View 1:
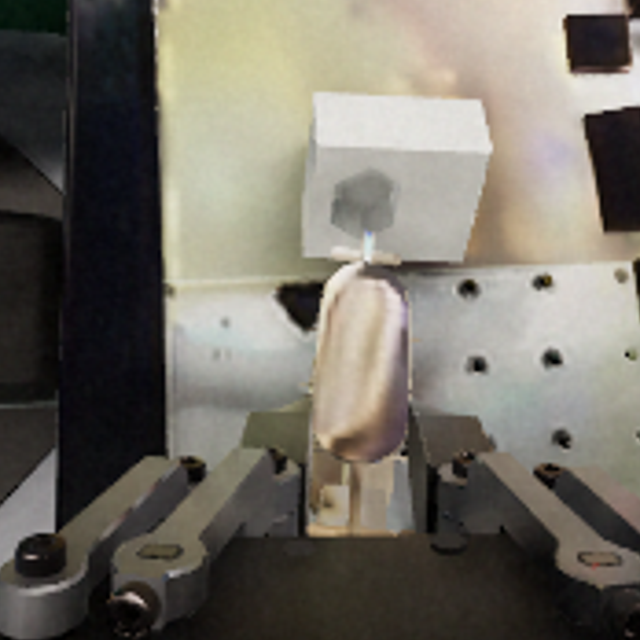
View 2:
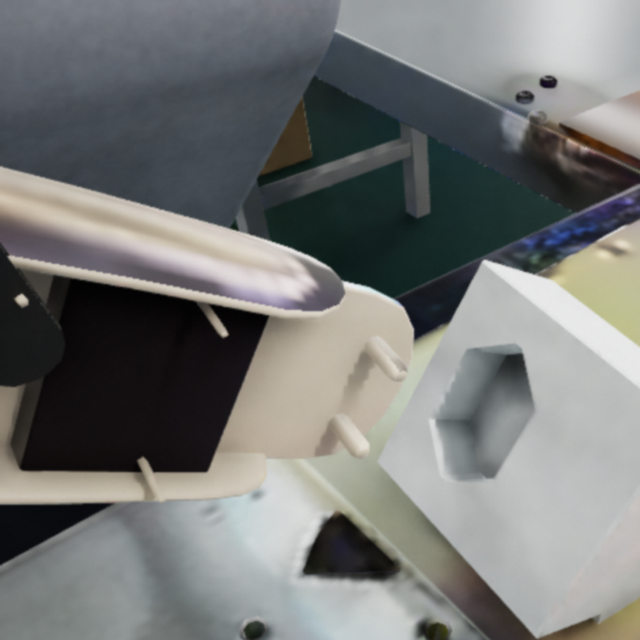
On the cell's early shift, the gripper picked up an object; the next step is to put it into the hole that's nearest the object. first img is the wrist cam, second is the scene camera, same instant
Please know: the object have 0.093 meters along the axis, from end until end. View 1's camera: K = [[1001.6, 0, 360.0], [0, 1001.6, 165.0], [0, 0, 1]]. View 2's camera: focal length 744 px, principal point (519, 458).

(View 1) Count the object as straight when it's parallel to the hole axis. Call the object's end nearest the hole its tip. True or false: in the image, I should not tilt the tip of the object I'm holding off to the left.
False
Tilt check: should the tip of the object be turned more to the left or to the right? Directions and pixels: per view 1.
left
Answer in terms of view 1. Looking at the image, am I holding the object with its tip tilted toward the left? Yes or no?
No
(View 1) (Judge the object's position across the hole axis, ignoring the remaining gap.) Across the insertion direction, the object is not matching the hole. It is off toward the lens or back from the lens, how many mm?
Toward the lens, 3.9 mm.
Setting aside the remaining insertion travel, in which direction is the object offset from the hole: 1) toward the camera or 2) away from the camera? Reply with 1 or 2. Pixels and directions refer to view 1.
1
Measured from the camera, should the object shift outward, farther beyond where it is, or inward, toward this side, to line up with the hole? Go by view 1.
Outward
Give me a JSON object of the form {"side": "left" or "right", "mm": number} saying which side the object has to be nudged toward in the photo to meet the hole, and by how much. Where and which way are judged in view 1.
{"side": "right", "mm": 1.4}
